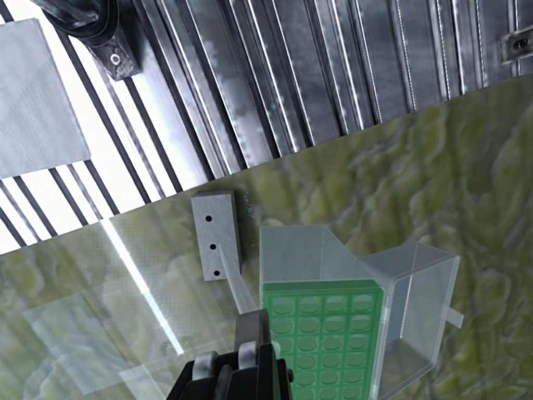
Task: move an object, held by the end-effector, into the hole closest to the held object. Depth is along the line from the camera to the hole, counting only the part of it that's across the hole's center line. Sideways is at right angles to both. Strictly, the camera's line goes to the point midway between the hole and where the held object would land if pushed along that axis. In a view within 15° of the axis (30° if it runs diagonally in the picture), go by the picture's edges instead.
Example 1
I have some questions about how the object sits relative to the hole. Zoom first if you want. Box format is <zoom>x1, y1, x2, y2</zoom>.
<zoom>180, 190, 280, 290</zoom>
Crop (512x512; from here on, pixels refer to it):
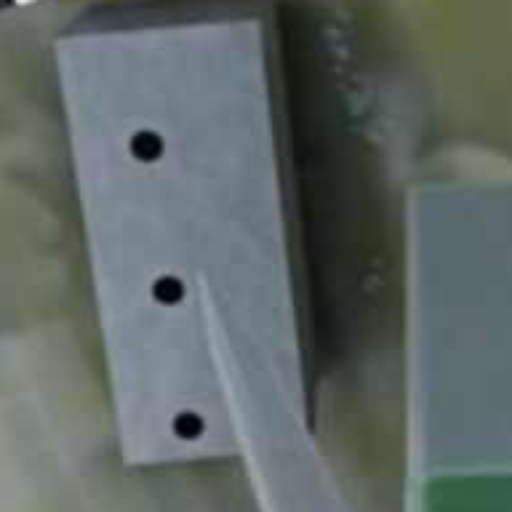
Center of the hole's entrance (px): (168, 290)
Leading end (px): (204, 275)
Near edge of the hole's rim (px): (173, 276)
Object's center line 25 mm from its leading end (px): (223, 320)
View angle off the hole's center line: 28°
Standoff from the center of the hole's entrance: 0.3 mm
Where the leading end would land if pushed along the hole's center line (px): (205, 275)
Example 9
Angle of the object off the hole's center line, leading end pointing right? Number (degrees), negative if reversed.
-14
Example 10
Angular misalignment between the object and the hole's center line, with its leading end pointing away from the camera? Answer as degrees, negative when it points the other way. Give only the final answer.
+10
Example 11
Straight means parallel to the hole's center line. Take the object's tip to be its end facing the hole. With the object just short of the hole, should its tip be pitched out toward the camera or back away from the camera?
Out toward the camera
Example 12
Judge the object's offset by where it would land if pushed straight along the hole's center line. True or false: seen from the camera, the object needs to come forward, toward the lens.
False
